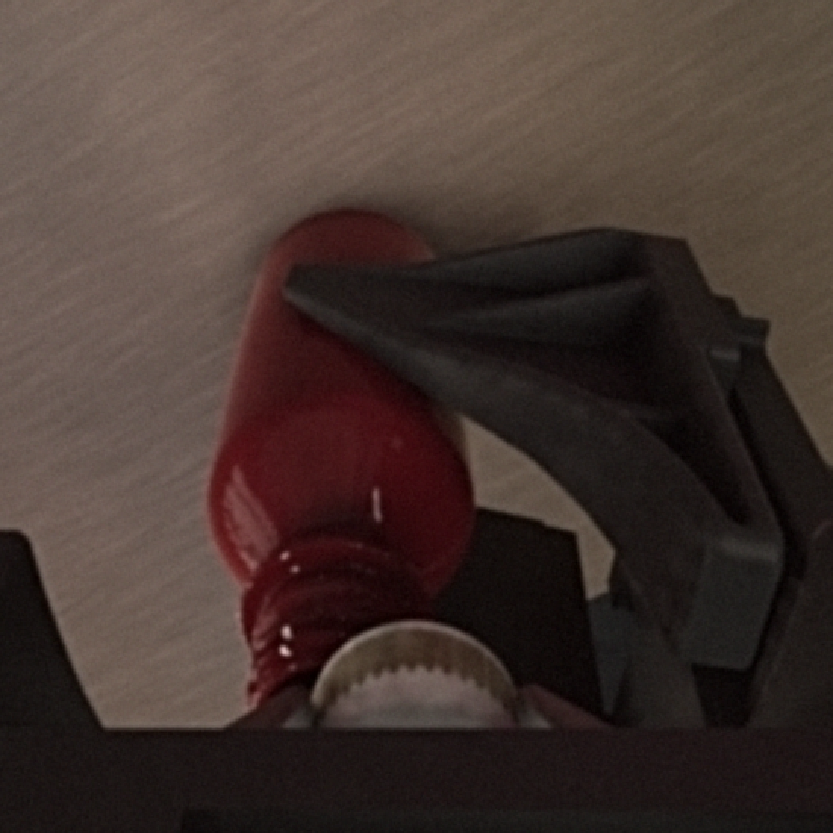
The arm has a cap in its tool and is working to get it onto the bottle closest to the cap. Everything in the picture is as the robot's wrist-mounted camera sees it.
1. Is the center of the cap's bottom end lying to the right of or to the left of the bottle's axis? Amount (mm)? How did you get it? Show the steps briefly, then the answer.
Leading end at [414, 717], bottle at [331, 720]
Gap along the axis ≈ 6.8 mm
Pushed straight on, it lands at [413, 678]
Its miss has a component of 81.6 px right
Scale that way ≈ 6.57 px/mm
Offset = 81.6 / 6.57 = 12.4 mm
So: Right, 12.4 mm

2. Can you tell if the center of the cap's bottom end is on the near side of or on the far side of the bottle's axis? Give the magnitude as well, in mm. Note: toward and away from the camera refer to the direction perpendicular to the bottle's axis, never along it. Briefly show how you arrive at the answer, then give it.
Leading end at [414, 717], bottle at [331, 720]
Gap along the axis ≈ 6.8 mm
Pushed straight on, it lands at [413, 678]
Its miss has a component of 43.8 px to the near side
Scale that way ≈ 5.01 px/mm
Offset = 43.8 / 5.01 = 8.7 mm
So: Near side, 8.7 mm

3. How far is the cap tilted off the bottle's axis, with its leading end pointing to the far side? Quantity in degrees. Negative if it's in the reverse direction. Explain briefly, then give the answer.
If it were straight, the cap would be seen about 49° from end-on
It's seen about 37° from end-on
Its tail end leans 49 - 37 = 12° to the near side, so its leading end points to the far side
So: 12
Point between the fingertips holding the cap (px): [406, 713]
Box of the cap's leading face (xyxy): [310, 620, 519, 813]
